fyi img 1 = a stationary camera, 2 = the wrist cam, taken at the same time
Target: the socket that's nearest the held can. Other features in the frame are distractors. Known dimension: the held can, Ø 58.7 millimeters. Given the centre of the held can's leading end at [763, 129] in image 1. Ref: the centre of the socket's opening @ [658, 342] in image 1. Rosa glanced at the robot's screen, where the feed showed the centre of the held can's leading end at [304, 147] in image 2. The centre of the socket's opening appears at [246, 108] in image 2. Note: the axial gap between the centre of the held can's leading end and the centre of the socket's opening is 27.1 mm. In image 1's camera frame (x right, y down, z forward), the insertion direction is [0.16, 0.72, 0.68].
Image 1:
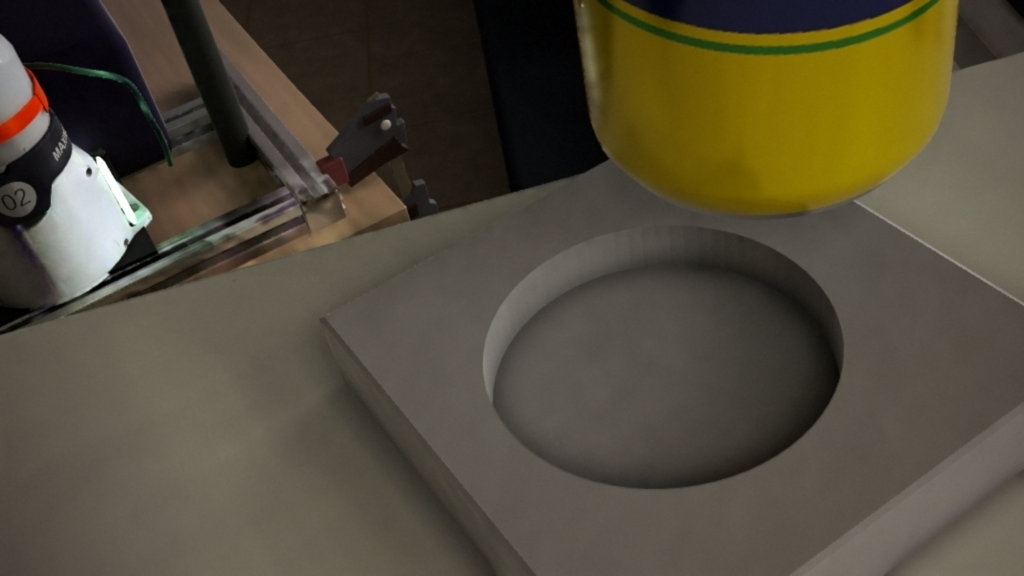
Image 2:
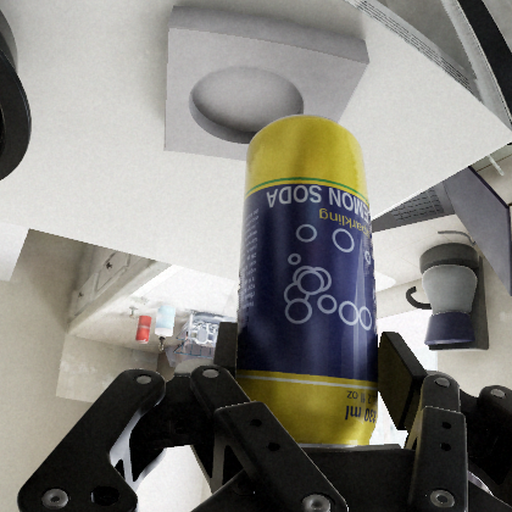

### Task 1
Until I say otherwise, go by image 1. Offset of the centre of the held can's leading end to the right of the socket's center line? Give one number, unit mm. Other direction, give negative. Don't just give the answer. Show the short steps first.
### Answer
Leading end at [763, 129], socket at [658, 342]
Gap along the axis ≈ 27.1 mm
Pushed straight in, it lands at [763, 245]
Its miss has a component of 109.6 px right
Scale that way ≈ 5.54 px/mm
Offset = 109.6 / 5.54 = 19.8 mm
So: 19.8
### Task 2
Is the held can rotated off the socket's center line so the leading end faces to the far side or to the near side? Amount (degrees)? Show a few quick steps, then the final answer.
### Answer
Leading end at [763, 129]
20 mm back along its center line: [761, 27]
If it were straight, that would be at [762, 28]
The difference has a component of 1.5 px to the far side
At about 3.31 px/mm, that's 1.5 / 3.31 = 0.5 mm
Its rear end leans asin(0.5 / 20) = 1° that way, so its leading end points to the near side
So: near side, 1°
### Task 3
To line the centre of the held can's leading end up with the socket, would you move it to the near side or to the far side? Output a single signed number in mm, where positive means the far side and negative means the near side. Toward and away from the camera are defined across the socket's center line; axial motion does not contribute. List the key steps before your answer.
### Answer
Image 1: leading end at [763, 129], socket at [658, 342]
Image 2: leading end at [304, 147], socket at [246, 108]
Let g be the gap along the axis, d the offset away from image 1's camera, and s the offset to the right in image 1
s ≈ 19.8 mm
In image 1 it looks 35.0 mm out along the axis: 0.69 g + 0.73 d - 0.05 s = 35.0
In image 2 it looks 17.4 mm out along the axis: 0.71 g - 0.49 d + 0.5 s = 17.4
Solving: g = 27.0 mm, d = 23.8 mm
So: -23.8
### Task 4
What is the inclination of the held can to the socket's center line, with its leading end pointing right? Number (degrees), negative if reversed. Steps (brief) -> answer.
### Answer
Leading end at [763, 129]
20 mm back along its center line: [761, 27]
If it were straight, that would be at [762, 28]
The difference has a component of 1.4 px left
At about 6.37 px/mm, that's 1.4 / 6.37 = 0.2 mm
Its rear end leans asin(0.2 / 20) = 1° that way, so its leading end points right
So: 1
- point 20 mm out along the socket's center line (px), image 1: [650, 259]
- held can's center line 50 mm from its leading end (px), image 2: [306, 231]
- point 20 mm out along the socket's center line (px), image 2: [244, 134]
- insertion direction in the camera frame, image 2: [0.10, -0.95, 0.30]
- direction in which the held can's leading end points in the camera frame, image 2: [0.09, -0.94, 0.33]
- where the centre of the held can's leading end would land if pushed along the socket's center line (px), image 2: [303, 110]
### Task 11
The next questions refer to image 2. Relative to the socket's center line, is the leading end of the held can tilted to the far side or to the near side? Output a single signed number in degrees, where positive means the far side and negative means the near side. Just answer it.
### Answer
1
